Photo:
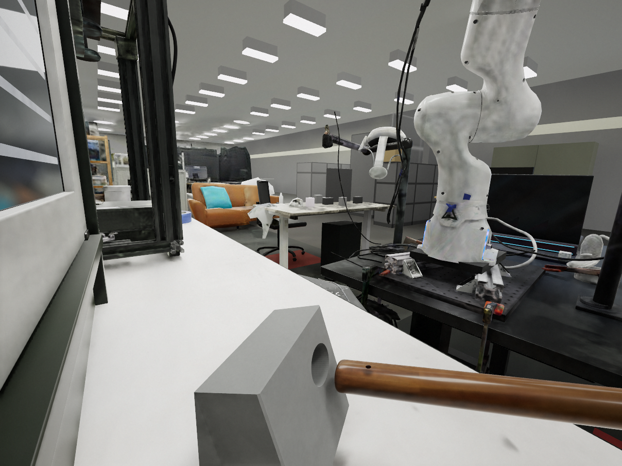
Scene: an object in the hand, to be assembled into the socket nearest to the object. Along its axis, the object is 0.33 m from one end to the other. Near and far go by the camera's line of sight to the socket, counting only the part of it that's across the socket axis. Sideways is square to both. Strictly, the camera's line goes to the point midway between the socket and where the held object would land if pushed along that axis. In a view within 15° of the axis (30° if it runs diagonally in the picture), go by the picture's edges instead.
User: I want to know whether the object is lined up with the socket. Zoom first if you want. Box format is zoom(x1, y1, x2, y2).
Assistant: zoom(260, 266, 460, 466)
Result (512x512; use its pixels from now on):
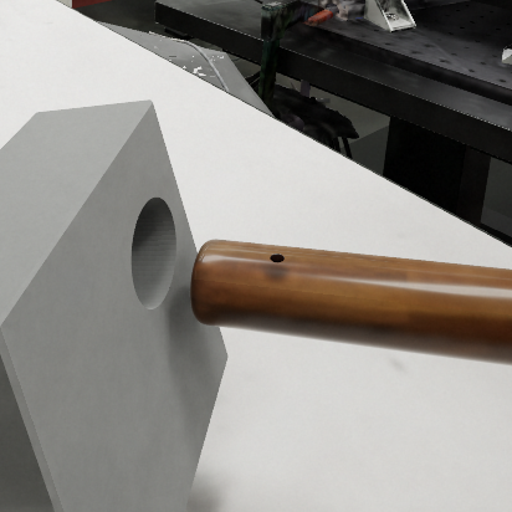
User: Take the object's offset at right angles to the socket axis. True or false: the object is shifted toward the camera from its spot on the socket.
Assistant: False
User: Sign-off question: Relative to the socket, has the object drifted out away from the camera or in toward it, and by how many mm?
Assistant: Out away from the camera, 5.1 mm
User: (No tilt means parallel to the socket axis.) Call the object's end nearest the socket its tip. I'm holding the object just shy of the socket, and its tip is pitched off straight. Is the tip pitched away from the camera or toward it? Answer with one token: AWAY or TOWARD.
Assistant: TOWARD
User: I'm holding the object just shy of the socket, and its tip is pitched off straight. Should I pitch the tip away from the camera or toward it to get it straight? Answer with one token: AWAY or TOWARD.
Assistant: AWAY
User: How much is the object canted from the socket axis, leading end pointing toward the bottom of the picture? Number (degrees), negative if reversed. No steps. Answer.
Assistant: -6
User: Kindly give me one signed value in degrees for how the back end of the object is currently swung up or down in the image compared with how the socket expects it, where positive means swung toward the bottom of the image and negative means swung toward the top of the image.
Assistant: +6°
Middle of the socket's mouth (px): (155, 250)
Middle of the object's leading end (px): (197, 278)
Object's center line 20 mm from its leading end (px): (307, 292)
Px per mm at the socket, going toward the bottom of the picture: 5.9
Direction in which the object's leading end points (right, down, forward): [-0.92, 0.08, 0.38]
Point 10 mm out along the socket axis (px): (205, 249)
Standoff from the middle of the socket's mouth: 6.2 mm
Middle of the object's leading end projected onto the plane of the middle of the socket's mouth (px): (167, 278)
